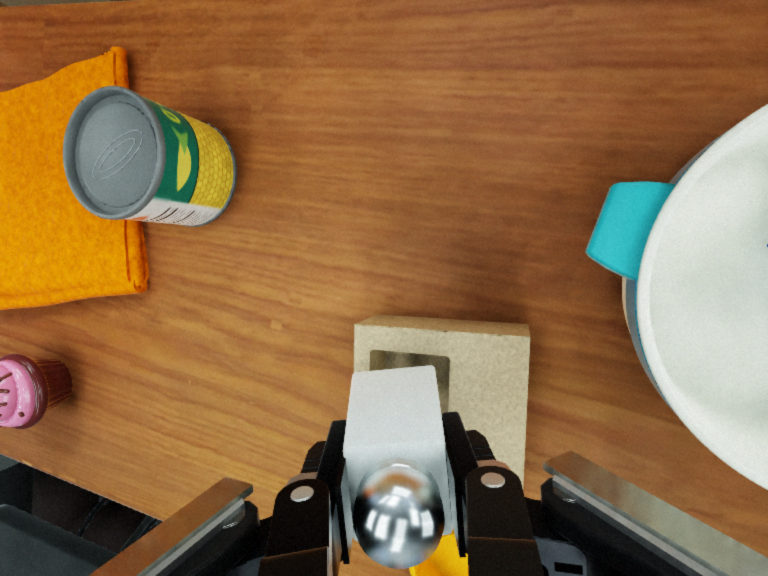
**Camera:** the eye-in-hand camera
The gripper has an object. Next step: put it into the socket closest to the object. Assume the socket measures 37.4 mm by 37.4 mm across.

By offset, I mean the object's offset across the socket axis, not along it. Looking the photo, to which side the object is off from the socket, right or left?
Left
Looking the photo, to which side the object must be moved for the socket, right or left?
Right
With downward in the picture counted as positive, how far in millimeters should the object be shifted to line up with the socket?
-2.6 mm
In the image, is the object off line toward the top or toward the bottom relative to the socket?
Toward the bottom
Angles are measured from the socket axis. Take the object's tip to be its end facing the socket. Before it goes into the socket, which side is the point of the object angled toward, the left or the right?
It's angled toward the left.
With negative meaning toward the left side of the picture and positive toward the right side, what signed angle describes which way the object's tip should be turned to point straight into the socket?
+16°
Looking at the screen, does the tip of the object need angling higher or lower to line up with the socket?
Lower
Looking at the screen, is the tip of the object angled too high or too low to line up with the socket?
Too high
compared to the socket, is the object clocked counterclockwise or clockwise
counterclockwise
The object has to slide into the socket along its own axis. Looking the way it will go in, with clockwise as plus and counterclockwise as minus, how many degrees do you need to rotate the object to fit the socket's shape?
+7°
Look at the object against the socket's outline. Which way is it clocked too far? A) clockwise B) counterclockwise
B
